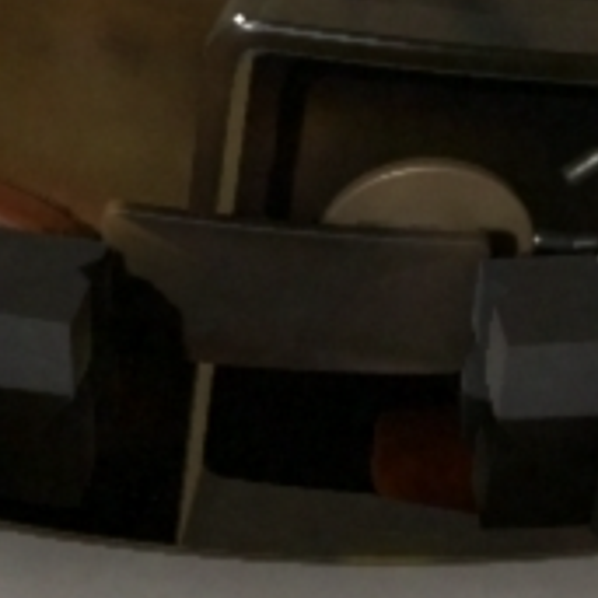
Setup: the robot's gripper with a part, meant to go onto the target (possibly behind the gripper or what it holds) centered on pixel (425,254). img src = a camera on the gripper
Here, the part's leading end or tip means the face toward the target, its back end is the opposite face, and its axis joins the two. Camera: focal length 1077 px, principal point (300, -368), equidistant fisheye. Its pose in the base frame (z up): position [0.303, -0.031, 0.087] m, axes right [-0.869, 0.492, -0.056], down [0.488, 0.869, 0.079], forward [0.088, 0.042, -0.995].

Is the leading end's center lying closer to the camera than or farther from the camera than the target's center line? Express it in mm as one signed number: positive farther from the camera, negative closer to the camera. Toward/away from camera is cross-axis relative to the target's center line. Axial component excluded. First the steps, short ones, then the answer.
Leading end at (294, 287), target at (425, 254)
Gap along the axis ≈ 9.6 mm
Pushed straight on, it lands at (301, 223)
Its miss has a component of 31.7 px closer to the camera
Scale that way ≈ 8.4 px/mm
Offset = 31.7 / 8.4 = 3.8 mm
So: -3.8

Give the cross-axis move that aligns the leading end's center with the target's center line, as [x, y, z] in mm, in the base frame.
[-8.1, 8.7, 0.0]

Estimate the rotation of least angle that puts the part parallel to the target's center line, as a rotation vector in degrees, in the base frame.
[0, 2, 0]

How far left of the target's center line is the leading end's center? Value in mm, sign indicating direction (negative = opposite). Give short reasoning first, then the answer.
Leading end at (294, 287), target at (425, 254)
Gap along the axis ≈ 9.6 mm
Pushed straight on, it lands at (301, 223)
Its miss has a component of 125.0 px left
Scale that way ≈ 11.07 px/mm
Offset = 125.0 / 11.07 = 11.3 mm
So: +11.3

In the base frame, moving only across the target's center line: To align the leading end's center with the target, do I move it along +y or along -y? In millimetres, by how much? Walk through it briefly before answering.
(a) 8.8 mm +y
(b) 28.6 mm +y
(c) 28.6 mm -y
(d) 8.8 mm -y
Move right ≈ 11.3 mm, along [-0.88, 0.48, 0.00]
Move farther from the camera ≈ 3.8 mm, along [0.48, 0.88, 0.00]
y: 11.3 × 0.48 + 3.8 × 0.88 = 8.8 mm
So: a

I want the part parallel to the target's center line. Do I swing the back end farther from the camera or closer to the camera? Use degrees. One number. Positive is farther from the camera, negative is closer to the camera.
+1
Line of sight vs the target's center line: 38°
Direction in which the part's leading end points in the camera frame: [0.03, -0.07, 1.00]
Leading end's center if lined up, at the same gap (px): (430, 319)
